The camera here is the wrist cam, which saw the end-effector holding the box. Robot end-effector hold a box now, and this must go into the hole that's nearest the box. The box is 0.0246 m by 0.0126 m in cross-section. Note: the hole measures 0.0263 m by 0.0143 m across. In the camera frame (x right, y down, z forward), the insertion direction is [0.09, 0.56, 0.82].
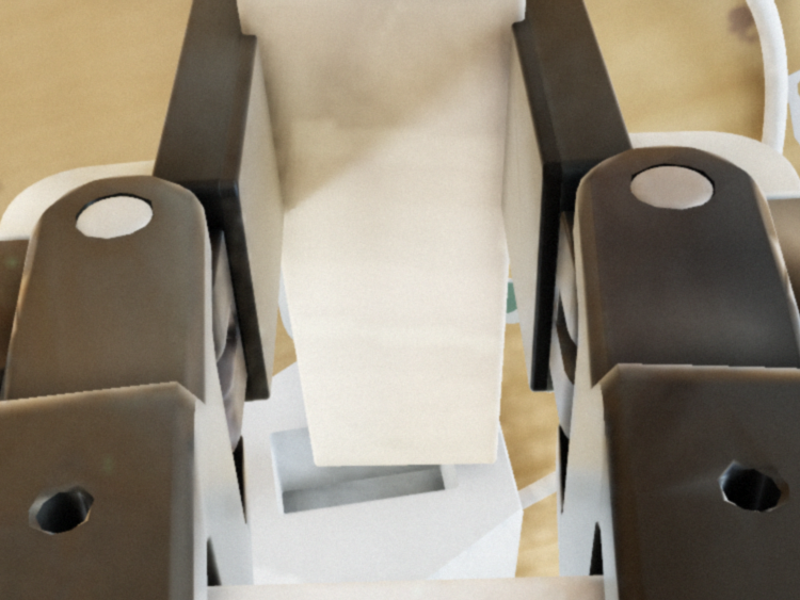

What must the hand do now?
Twist the box 9.3° counterclockwise, as seen from its tail end. Move the box 6.4 mm left and 1.8 mm away from the camera. Then guide it straight in.
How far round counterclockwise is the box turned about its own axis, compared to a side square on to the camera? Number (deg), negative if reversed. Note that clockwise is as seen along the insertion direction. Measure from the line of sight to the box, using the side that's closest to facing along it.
-2.1
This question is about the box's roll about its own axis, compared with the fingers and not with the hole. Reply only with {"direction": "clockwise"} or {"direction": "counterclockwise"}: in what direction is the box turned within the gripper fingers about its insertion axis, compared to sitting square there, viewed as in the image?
{"direction": "clockwise"}
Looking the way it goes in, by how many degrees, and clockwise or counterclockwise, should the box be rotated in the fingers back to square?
It should be rotated 1.7° counterclockwise back to square.
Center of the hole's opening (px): x=361, y=459
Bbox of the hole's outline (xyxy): [268, 406, 459, 514]
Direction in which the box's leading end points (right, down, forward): [0.10, 0.58, 0.81]
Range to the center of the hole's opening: 17.0 cm
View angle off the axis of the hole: 32.0°
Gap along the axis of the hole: 10.2 mm
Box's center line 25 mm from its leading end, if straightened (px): x=400, y=314
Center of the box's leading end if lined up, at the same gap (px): x=358, y=421
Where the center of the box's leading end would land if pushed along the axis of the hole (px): x=406, y=467
